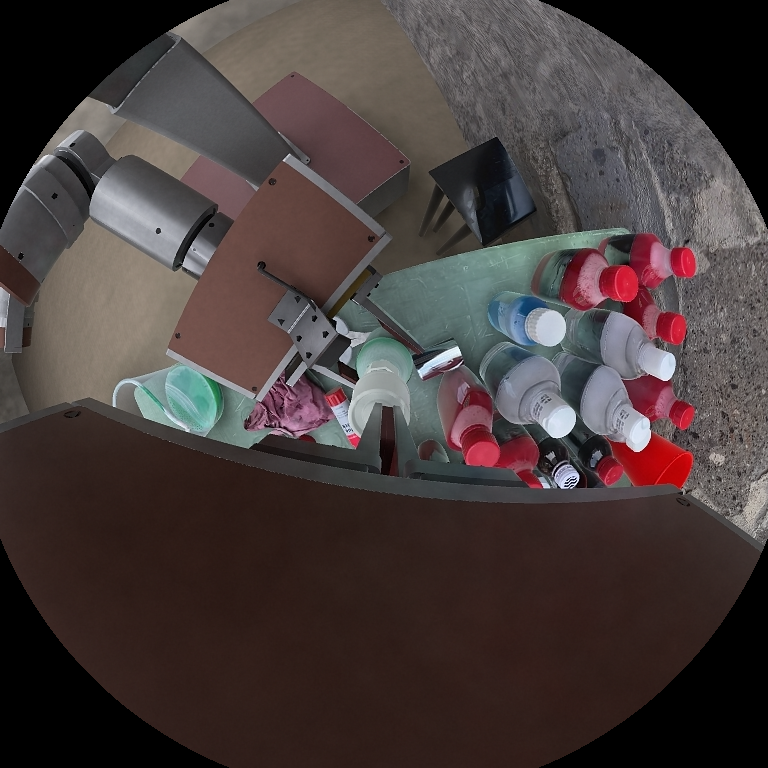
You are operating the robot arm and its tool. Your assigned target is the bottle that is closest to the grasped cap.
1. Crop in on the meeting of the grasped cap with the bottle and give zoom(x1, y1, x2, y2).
zoom(340, 330, 440, 430)
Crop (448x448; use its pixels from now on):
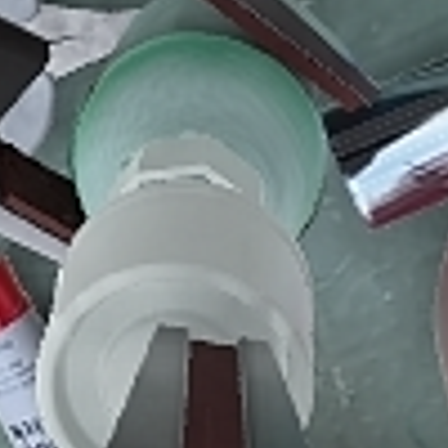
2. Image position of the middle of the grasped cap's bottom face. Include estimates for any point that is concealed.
(185, 297)
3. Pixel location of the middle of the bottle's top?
(182, 247)
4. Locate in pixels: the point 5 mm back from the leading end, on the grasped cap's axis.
(183, 313)
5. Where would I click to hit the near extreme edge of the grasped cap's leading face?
(206, 177)
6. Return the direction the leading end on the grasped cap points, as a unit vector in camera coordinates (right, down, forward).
[0.04, -0.35, 0.94]
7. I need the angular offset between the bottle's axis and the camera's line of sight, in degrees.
20
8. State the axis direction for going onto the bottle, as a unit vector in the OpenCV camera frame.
[0.05, -0.33, 0.94]
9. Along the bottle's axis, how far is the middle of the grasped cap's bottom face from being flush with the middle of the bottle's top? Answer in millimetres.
28.3 mm
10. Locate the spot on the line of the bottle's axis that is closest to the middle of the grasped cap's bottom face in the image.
(167, 325)
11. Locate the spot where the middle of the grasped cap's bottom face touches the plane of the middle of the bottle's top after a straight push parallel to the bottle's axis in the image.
(197, 223)
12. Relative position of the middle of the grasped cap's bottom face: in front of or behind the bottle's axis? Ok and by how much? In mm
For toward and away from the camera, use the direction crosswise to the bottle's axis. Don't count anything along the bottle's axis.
4.1 mm in front
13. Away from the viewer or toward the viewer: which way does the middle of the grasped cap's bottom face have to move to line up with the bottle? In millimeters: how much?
4.1 mm away
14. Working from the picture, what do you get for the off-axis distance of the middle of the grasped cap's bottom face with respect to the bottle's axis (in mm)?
4.4
